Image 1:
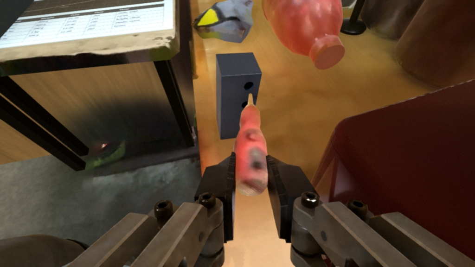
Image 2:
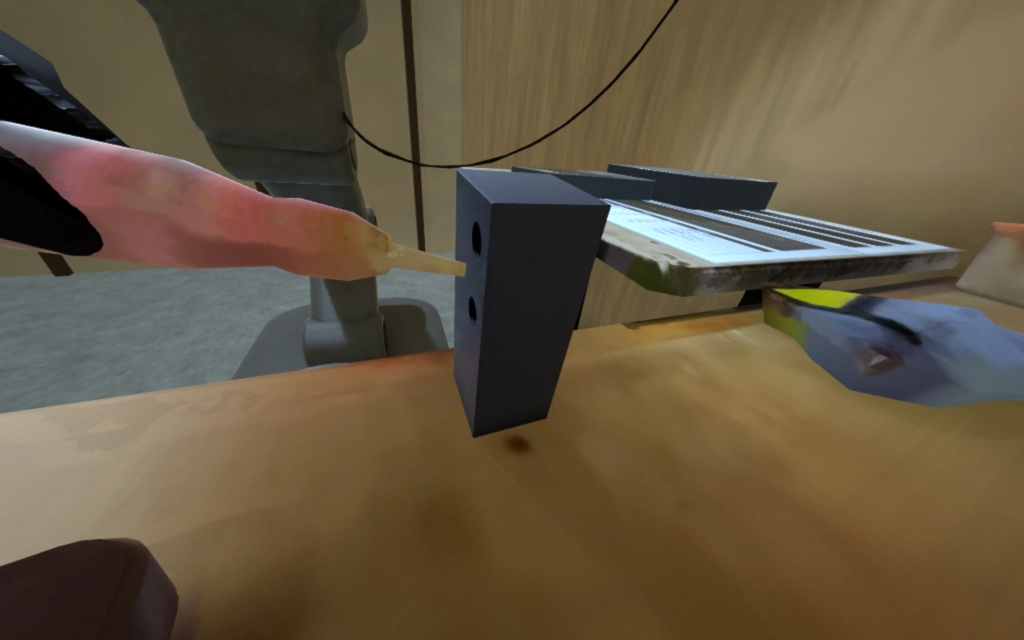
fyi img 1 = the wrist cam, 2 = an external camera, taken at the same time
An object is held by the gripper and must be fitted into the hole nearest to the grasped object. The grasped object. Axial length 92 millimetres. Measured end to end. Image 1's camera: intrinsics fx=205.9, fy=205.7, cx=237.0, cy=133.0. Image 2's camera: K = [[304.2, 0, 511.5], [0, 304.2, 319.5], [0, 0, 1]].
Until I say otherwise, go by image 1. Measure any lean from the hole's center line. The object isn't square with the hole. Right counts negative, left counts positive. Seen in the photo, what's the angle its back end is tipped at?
10°
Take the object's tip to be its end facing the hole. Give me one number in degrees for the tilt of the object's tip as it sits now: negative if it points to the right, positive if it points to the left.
-10°
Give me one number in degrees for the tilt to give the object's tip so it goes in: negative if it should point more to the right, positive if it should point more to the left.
+10°
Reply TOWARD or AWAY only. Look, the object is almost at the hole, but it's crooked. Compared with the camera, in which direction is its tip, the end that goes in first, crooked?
AWAY
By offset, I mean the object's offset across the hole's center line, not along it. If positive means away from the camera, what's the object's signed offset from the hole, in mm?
+7 mm
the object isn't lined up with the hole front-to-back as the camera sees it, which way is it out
back, away from the camera
